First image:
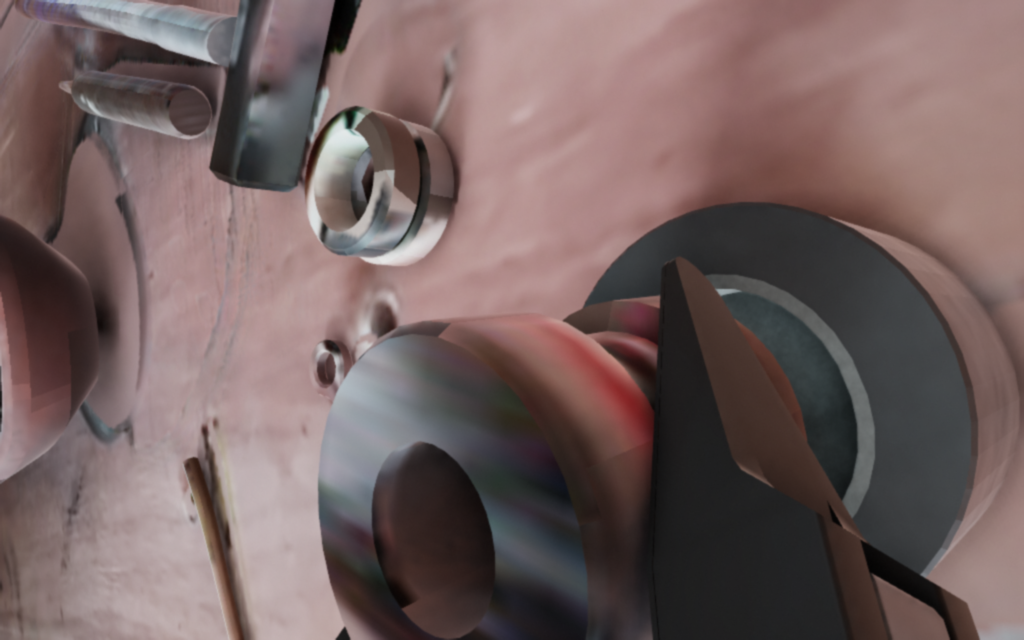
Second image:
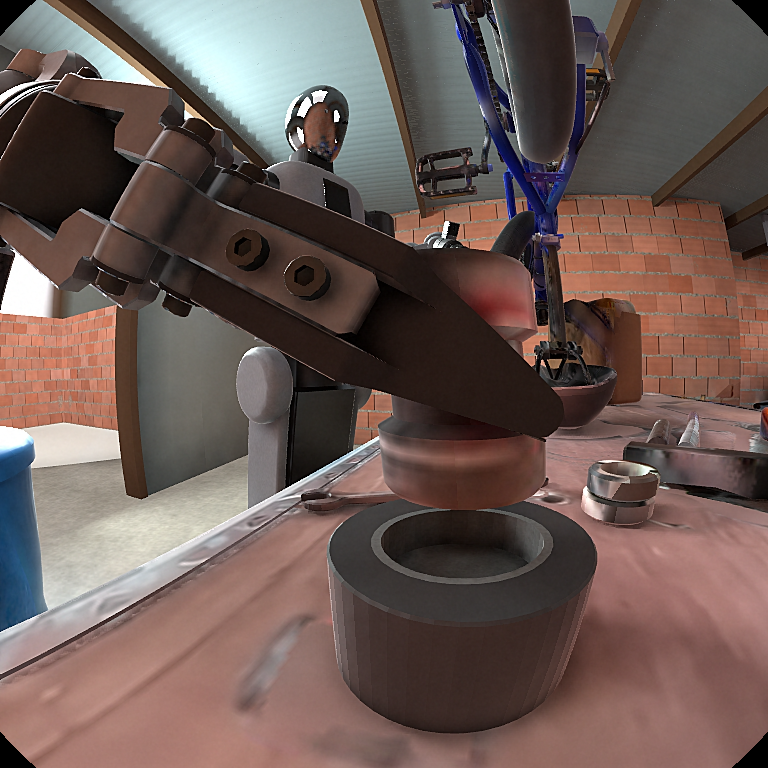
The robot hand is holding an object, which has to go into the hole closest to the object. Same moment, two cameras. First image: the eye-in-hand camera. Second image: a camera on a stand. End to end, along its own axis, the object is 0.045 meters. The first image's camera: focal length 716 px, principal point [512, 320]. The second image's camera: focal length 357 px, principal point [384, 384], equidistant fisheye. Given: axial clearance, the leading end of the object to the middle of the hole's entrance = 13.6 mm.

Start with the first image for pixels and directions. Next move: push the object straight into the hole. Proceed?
Yes. It's lined up and straight, so guide it straight in.
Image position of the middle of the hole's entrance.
[726, 415]
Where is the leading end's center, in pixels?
[678, 428]
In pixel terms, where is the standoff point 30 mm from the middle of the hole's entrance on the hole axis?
[605, 442]
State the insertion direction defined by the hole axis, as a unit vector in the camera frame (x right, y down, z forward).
[0.67, 0.00, 0.74]
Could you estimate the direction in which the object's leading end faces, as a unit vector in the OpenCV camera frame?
[0.65, 0.00, 0.76]
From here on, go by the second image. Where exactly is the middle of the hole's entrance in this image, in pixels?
[463, 538]
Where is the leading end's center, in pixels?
[465, 481]
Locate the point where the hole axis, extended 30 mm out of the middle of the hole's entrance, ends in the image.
[468, 406]
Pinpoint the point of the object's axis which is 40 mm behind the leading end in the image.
[464, 292]
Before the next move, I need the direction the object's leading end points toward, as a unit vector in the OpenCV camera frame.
[0.02, 1.00, 0.06]
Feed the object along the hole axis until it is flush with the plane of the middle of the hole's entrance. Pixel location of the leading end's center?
[462, 537]
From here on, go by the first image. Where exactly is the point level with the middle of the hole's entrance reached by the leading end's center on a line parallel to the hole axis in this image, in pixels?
[725, 418]
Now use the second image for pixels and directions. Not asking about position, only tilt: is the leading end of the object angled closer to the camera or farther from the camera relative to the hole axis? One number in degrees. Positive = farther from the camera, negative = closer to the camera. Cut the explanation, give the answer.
1.3
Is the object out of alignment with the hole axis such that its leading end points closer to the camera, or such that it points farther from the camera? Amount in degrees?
farther, 1.3°
